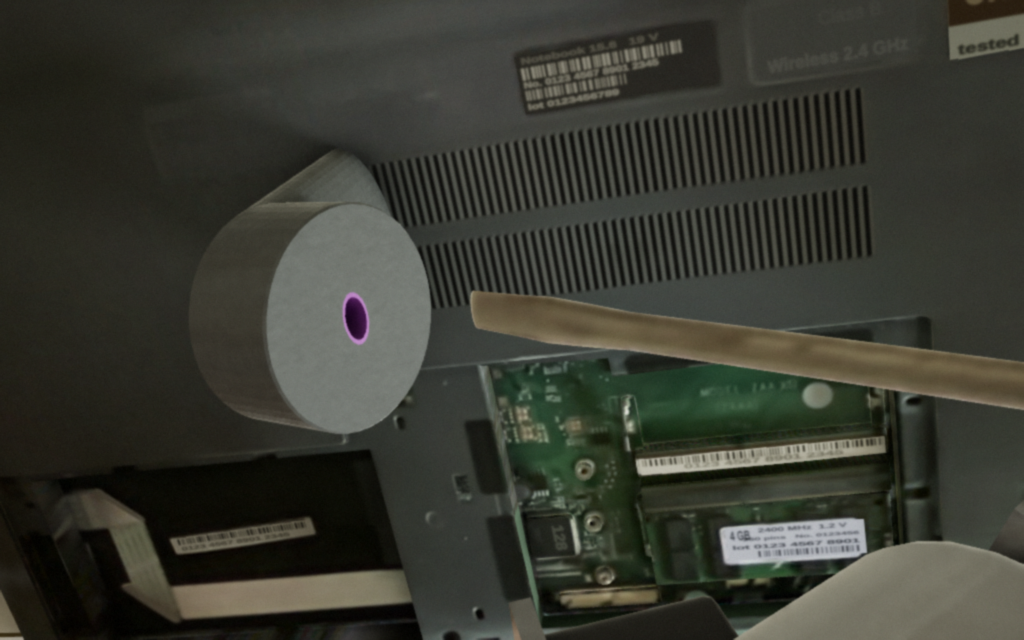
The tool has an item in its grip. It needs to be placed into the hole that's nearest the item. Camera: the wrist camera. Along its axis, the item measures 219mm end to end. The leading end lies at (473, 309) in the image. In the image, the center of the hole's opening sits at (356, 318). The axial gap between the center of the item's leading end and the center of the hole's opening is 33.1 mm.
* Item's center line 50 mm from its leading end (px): (727, 342)
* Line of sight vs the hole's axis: 45°
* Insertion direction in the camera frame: [-0.80, -0.06, 0.59]
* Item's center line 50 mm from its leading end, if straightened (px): (720, 326)
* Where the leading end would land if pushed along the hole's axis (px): (349, 300)
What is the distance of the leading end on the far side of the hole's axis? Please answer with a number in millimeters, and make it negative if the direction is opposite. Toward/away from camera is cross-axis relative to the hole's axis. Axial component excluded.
-2.4
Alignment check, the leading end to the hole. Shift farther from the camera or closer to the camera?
Farther
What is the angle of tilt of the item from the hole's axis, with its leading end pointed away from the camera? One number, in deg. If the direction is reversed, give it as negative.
-4
